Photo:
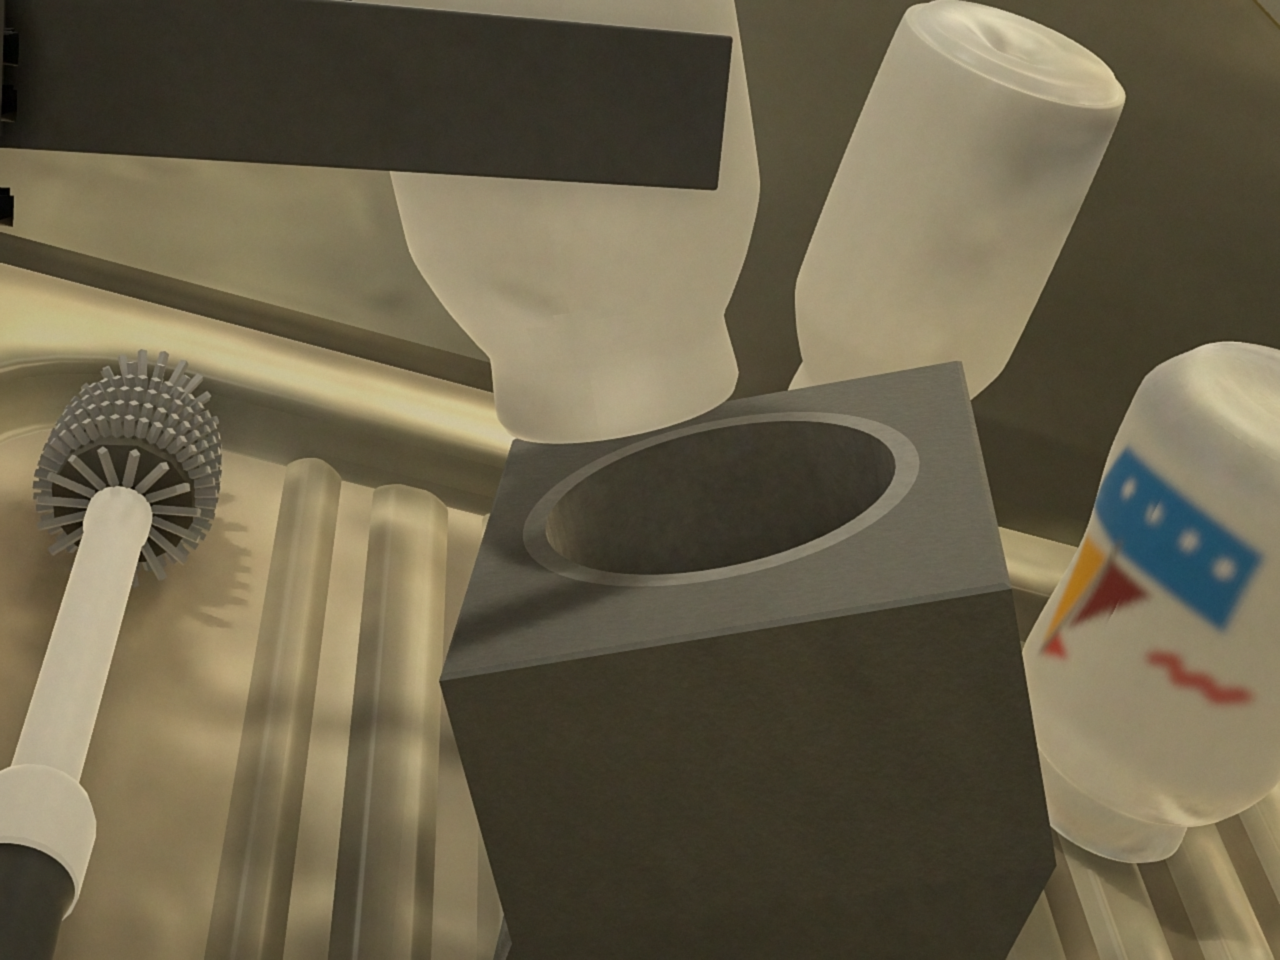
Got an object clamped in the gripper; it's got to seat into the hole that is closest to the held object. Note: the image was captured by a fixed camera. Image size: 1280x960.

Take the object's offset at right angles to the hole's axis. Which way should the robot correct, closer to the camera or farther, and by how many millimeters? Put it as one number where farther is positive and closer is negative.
-1.4 mm
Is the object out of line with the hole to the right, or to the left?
left
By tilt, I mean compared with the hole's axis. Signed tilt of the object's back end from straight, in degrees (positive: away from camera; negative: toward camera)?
+5°
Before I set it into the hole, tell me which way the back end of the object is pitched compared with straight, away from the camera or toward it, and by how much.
Away from the camera by 5°
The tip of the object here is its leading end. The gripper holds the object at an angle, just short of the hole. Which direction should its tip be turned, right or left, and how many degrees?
Right, 2 degrees
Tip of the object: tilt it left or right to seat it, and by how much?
Right by 2°
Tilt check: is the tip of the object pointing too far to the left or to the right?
left
